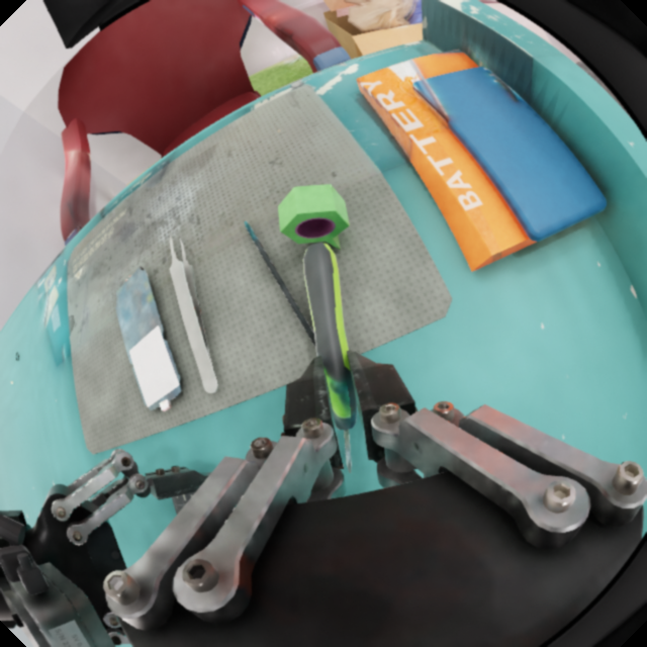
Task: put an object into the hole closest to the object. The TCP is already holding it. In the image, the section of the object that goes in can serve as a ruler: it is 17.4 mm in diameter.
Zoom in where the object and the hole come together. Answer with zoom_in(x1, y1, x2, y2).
zoom_in(200, 170, 410, 380)
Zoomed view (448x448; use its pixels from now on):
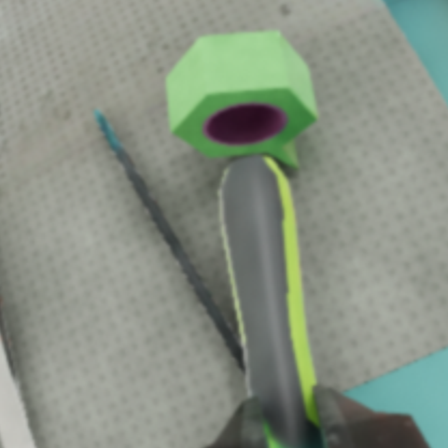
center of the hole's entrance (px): (245, 125)
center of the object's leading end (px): (250, 163)
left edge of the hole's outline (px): (206, 130)
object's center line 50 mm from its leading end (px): (280, 363)
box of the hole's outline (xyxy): [206, 104, 283, 143]
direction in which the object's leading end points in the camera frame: [-0.14, -0.97, 0.20]
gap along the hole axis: 13.1 mm
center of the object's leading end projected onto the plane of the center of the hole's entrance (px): (243, 118)
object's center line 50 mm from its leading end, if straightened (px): (278, 363)

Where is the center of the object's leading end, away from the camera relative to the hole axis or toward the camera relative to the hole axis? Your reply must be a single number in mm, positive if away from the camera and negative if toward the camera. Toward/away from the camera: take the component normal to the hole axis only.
-3.5

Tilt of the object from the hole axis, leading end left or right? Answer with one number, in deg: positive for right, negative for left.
0
